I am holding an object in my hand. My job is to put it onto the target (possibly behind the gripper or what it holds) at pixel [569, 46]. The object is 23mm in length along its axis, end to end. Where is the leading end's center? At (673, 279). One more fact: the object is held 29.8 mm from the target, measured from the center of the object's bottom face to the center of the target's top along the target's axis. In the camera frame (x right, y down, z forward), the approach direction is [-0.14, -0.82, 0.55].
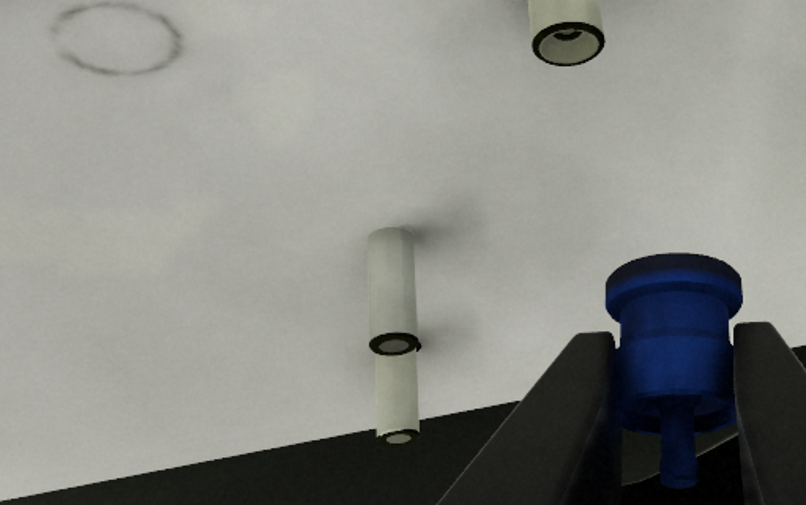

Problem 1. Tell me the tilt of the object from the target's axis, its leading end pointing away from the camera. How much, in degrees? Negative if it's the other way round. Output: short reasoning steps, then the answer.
If it were straight, the object would be seen about 64° from end-on
It's seen about 65° from end-on
Its back end leans 65 - 64 = 1° further from the camera, so its leading end points nearer to the camera
Answer: -1
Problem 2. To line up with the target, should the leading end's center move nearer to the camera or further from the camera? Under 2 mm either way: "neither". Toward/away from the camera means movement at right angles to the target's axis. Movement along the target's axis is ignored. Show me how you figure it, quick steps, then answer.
Leading end at (673, 279), target at (569, 46)
Gap along the axis ≈ 29.8 mm
Pushed straight on, it lands at (638, 57)
Its miss has a component of 20.5 px further from the camera
Scale that way ≈ 4.92 px/mm
Offset = 20.5 / 4.92 = 4.2 mm
Answer: nearer
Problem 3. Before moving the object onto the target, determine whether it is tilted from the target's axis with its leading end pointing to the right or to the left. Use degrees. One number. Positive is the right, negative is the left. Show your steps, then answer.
Leading end at (673, 279)
20 mm back along its center line: (677, 459)
If it were straight, that would be at (701, 456)
The difference has a component of 23.7 px to the left
At about 9.9 px/mm, that's 23.7 / 9.9 = 2.4 mm
Its back end leans asin(2.4 / 20) = 7° that way, so its leading end points to the right
Answer: 7
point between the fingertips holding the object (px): (686, 348)
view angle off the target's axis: 54°
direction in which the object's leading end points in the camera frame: [-0.02, -0.84, 0.54]
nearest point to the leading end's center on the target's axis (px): (597, 272)
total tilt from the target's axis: 7°
